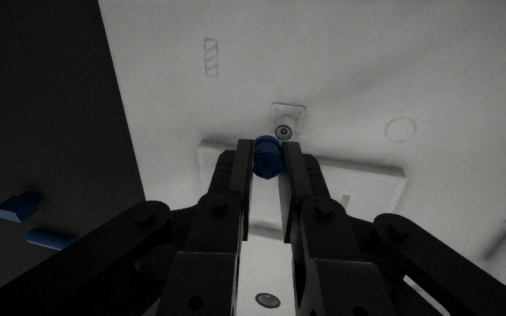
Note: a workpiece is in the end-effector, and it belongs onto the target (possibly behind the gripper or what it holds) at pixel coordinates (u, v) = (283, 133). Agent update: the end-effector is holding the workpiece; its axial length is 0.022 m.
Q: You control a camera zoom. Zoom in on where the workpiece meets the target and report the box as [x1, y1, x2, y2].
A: [220, 100, 320, 200]
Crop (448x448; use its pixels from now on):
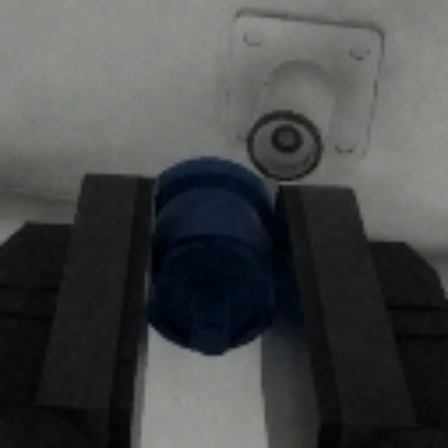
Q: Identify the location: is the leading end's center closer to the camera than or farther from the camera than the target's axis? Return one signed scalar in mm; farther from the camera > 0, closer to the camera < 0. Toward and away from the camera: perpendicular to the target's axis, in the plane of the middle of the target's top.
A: +5
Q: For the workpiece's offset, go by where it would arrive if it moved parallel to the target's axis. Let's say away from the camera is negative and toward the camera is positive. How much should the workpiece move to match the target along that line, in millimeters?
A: +5 mm
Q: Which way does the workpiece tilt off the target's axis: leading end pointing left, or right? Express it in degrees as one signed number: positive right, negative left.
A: -10.3
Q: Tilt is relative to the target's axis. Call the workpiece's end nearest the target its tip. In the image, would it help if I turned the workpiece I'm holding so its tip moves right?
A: Yes
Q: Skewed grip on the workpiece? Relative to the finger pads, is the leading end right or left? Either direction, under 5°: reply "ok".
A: ok
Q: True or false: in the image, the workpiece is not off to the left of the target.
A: False
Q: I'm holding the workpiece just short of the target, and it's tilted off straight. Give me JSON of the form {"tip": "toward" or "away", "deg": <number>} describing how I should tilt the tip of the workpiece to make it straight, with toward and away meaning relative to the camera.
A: {"tip": "toward", "deg": 2.9}
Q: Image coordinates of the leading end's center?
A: [207, 217]
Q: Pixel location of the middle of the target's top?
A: [284, 148]
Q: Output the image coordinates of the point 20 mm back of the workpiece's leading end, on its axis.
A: [209, 326]
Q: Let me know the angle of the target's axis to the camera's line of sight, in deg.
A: 26.7°
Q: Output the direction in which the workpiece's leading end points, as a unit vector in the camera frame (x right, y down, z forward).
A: [0.04, -0.52, 0.85]
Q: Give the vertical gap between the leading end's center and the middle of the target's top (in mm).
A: 10 mm
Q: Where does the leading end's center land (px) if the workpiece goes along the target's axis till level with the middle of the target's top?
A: [222, 174]
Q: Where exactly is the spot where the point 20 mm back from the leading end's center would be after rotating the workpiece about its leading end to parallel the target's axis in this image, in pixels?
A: [167, 324]
